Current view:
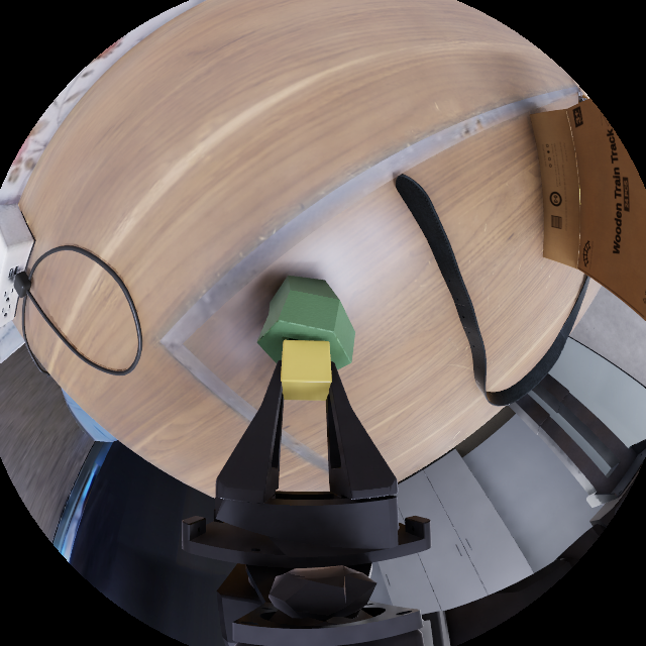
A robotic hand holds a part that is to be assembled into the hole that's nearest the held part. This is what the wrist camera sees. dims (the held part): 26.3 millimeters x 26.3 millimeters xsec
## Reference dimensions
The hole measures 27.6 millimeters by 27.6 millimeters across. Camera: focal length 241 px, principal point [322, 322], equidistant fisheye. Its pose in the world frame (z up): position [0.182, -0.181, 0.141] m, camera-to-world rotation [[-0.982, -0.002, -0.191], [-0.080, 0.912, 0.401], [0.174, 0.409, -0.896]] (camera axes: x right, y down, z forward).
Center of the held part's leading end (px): [305, 352]
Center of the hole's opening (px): [303, 353]
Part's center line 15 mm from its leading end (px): [305, 374]
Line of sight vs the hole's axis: 57.5°
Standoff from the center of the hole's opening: 3.8 mm
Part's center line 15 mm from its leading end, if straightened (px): [300, 373]
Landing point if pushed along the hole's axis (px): [307, 347]
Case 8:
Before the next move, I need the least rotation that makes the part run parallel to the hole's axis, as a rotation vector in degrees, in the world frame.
[0, 11, -5]
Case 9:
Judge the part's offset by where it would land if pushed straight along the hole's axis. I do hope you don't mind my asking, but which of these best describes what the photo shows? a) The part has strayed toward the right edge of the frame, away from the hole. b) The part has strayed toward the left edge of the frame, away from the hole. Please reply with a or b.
a
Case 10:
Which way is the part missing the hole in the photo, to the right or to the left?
It's missing it to the right.
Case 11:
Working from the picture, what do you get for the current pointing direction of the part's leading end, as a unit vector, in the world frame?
[-0.09, -0.44, -0.89]
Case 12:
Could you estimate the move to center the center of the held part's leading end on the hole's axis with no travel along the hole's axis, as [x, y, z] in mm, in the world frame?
[1.8, 6.7, -3.9]
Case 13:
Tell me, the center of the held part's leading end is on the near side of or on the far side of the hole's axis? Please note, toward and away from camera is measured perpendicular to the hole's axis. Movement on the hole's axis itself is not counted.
Near side
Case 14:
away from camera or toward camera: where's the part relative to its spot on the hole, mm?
toward camera, 7.9 mm
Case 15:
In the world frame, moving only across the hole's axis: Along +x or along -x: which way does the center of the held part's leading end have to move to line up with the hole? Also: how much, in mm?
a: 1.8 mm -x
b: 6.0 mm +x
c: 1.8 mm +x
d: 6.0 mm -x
c
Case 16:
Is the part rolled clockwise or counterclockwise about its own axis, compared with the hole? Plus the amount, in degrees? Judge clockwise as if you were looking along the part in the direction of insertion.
Counterclockwise, 1.2°
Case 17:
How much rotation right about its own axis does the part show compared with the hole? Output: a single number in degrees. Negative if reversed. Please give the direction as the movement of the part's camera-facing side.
-1.2
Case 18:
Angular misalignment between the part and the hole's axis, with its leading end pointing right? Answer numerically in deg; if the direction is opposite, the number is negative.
-12.0
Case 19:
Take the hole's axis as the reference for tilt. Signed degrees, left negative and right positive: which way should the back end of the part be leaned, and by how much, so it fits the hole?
-12.0°
